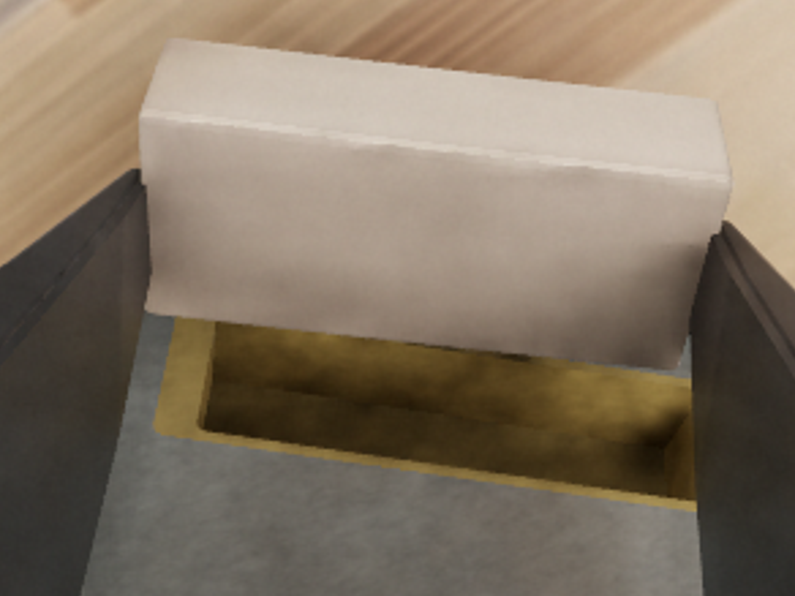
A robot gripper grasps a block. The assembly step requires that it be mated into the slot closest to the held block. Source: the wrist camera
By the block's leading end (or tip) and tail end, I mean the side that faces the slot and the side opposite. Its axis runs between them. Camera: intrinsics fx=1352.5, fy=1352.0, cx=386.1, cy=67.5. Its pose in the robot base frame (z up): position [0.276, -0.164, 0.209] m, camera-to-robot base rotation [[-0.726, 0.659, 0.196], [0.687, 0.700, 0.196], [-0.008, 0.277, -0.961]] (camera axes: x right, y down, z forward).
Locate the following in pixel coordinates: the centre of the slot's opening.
x=459, y=408
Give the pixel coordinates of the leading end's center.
x=413, y=301
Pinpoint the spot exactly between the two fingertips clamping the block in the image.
x=432, y=249
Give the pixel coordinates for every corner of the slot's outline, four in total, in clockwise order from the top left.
x=217, y=315, x=704, y=389, x=712, y=506, x=194, y=429
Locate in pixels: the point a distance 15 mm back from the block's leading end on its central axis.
x=426, y=202
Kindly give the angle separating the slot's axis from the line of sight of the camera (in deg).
28
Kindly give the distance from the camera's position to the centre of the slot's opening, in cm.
16.5 cm
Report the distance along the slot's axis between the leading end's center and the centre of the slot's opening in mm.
12 mm
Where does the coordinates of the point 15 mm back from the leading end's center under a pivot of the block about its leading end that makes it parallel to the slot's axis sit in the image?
x=434, y=229
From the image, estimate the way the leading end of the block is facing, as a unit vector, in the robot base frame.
[0.71, 0.62, -0.34]
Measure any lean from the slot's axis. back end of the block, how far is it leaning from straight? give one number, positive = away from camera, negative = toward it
+13°
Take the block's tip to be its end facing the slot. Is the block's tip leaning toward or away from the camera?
It's leaning toward the camera.
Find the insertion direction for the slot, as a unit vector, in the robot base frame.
[0.66, 0.50, -0.55]
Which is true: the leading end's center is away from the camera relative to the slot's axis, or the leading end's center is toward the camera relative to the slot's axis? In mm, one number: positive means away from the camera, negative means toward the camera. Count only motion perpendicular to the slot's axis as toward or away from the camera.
4
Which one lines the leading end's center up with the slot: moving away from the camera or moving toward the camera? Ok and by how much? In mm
4 mm toward
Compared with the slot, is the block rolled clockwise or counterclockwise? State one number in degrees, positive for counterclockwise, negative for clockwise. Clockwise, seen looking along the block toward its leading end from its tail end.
0
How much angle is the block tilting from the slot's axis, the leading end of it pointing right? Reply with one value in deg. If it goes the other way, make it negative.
7
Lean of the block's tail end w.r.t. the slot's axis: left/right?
left
